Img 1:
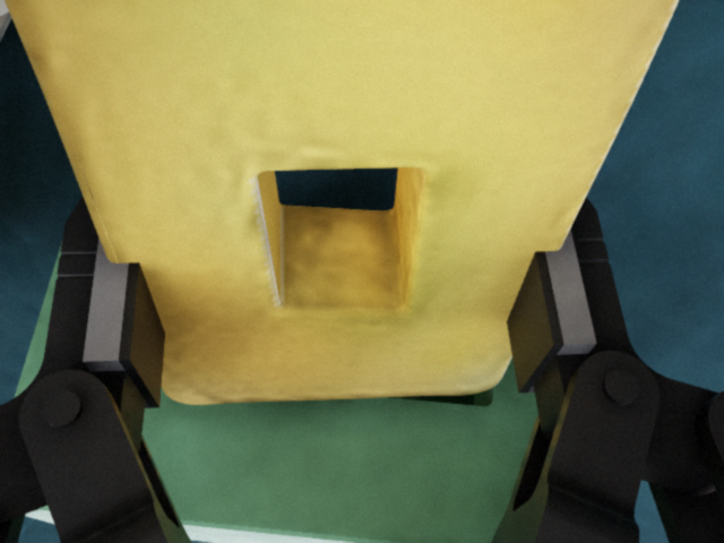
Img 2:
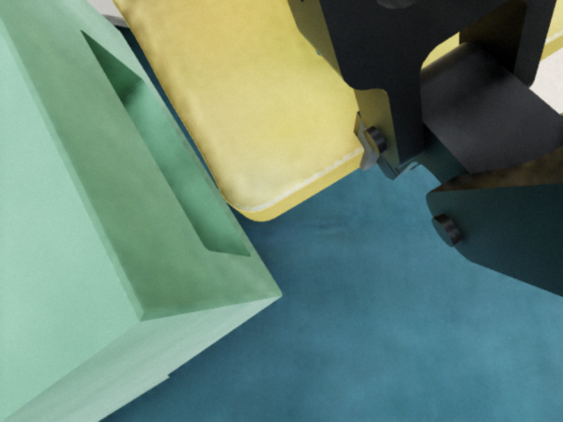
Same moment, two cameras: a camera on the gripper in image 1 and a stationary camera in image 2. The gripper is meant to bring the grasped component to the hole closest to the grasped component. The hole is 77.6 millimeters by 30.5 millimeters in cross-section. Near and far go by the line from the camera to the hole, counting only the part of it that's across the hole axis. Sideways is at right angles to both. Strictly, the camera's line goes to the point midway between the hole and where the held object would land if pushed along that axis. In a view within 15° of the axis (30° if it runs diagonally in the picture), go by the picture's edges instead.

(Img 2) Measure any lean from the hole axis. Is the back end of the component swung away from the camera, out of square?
Yes
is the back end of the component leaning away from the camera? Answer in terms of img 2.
yes
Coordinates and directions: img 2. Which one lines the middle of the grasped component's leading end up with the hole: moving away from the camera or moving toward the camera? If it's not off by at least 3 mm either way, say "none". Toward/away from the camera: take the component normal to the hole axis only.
Away
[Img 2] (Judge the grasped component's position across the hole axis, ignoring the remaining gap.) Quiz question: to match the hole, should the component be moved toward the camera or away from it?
Away from it
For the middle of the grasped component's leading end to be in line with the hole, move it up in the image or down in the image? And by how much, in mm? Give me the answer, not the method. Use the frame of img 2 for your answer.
Down, 4 mm
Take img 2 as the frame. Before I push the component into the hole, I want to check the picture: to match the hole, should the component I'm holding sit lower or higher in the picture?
lower
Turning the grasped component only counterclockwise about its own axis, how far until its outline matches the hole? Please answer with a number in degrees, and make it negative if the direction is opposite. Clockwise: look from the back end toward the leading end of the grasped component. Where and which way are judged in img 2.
-9
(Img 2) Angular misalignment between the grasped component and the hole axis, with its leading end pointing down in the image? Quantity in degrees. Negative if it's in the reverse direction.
-8
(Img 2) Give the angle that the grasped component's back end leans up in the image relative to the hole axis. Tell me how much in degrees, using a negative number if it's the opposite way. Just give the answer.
-8
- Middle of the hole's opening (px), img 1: (335,331)
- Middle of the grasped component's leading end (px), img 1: (333,352)
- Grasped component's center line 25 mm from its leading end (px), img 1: (335,293)
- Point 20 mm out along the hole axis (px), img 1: (331,300)
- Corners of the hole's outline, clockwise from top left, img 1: (193,263), (495,288), (492,407), (168,377)
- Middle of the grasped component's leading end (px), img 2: (180,114)
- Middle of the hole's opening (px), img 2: (167,145)
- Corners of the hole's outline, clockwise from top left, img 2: (78,27), (143,80), (252,257), (206,250)
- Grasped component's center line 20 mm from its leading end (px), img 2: (244,77)
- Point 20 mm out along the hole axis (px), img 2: (220,103)
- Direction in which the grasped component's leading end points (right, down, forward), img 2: [-0.86, 0.51, -0.02]
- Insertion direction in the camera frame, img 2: [-0.80, 0.58, 0.12]
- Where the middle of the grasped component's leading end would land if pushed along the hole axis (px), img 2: (151,137)
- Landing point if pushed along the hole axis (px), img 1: (335,366)
